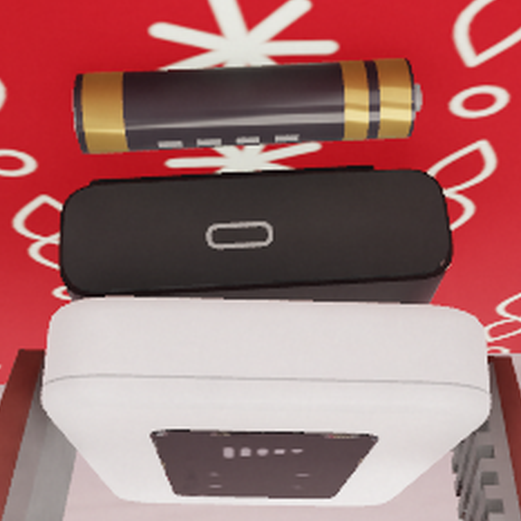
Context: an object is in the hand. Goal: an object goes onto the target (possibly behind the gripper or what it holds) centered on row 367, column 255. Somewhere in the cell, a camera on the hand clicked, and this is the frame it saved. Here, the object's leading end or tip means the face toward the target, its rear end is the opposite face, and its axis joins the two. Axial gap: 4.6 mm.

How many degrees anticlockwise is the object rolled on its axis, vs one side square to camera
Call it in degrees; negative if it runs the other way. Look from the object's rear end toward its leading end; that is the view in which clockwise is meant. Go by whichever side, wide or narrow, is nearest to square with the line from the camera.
-1
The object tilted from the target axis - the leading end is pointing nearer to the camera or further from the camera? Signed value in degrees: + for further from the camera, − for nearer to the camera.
-1
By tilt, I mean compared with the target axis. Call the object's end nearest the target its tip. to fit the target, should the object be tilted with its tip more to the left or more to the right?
left
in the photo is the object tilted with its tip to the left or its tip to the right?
right
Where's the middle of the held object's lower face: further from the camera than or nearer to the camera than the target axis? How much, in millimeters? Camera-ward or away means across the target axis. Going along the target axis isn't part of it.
3.4 mm nearer
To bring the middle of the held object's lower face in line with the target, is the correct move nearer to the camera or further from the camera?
further
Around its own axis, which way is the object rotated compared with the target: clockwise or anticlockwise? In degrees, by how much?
1° clockwise
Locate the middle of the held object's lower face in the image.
[260, 387]
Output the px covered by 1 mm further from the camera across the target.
1.6
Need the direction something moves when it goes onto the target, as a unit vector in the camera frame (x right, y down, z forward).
[-0.06, -0.91, 0.41]
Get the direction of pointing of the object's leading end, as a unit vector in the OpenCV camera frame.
[0.01, -0.92, 0.39]
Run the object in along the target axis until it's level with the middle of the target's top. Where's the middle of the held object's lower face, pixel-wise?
[259, 361]
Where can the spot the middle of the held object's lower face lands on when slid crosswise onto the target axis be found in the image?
[256, 392]
